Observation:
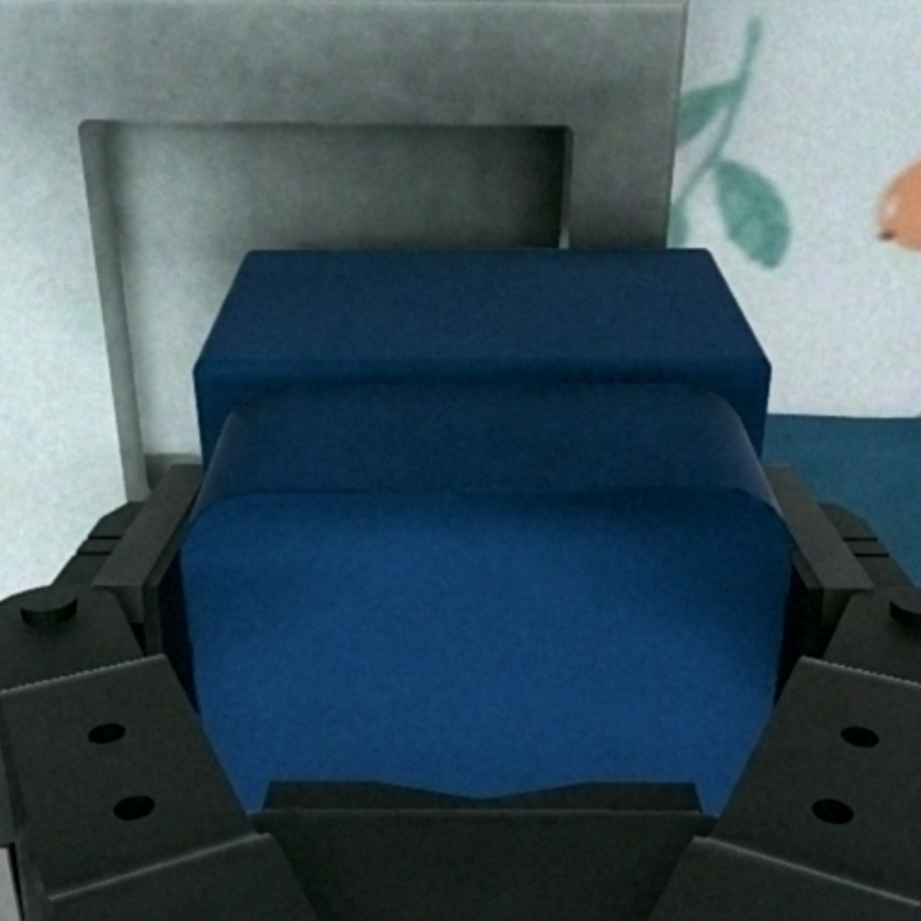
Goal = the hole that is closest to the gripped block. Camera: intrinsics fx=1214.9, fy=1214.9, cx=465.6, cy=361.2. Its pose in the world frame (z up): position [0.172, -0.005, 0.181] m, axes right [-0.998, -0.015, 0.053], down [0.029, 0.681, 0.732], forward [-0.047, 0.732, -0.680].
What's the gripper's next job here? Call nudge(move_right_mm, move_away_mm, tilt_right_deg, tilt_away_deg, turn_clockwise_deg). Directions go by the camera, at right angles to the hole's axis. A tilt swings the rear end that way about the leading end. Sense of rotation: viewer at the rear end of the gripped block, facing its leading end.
nudge(-21.5, -14.4, 0, 1, 1)
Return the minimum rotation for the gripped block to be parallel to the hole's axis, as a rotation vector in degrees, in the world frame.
[-1, 0, 0]
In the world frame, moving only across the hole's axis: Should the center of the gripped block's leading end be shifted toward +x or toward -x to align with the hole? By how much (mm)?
+x, 20.1 mm
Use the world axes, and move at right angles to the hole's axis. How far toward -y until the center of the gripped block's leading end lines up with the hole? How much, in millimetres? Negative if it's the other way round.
15.0
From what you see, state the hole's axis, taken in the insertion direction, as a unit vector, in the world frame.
[-0.05, 0.35, -0.93]
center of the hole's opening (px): (334, 346)
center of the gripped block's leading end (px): (477, 449)
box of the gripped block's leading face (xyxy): [244, 244, 711, 625]
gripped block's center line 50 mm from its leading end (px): (483, 676)
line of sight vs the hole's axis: 26°
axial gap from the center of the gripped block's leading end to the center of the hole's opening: 1.0 mm
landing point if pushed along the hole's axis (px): (477, 446)
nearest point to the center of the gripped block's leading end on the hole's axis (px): (334, 349)
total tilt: 1°
